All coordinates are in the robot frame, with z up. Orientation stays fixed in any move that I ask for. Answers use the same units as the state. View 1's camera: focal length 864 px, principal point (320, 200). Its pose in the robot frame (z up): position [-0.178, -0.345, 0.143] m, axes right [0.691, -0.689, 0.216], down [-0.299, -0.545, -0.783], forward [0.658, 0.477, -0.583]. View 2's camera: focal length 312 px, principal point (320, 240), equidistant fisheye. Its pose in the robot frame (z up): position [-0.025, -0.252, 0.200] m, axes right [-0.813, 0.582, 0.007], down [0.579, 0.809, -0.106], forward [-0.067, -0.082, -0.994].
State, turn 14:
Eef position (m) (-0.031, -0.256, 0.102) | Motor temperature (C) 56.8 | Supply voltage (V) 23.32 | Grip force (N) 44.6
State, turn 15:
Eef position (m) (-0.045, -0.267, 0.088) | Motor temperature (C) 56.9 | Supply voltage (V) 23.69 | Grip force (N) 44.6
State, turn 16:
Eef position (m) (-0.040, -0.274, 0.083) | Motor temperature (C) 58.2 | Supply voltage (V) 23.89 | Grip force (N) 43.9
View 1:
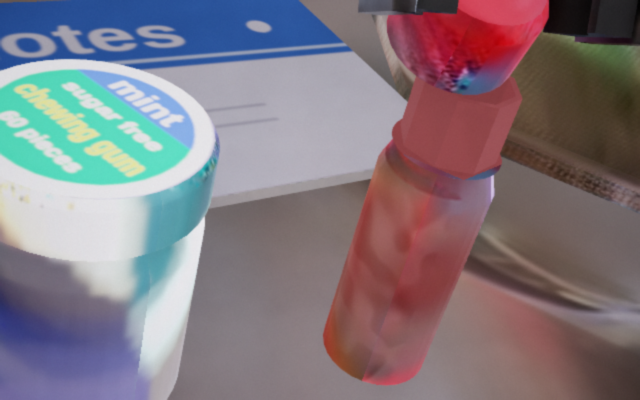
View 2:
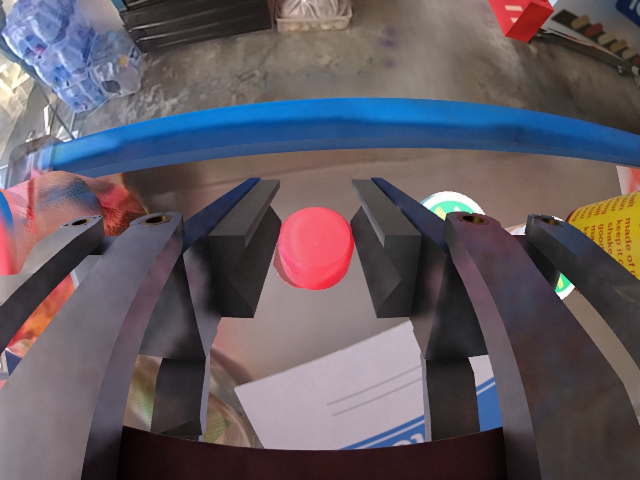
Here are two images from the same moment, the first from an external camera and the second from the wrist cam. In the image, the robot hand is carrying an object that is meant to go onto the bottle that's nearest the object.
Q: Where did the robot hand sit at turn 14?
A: (-0.031, -0.256, 0.102)
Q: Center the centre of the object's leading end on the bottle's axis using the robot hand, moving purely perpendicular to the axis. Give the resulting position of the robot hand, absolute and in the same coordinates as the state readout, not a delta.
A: (-0.034, -0.278, 0.083)
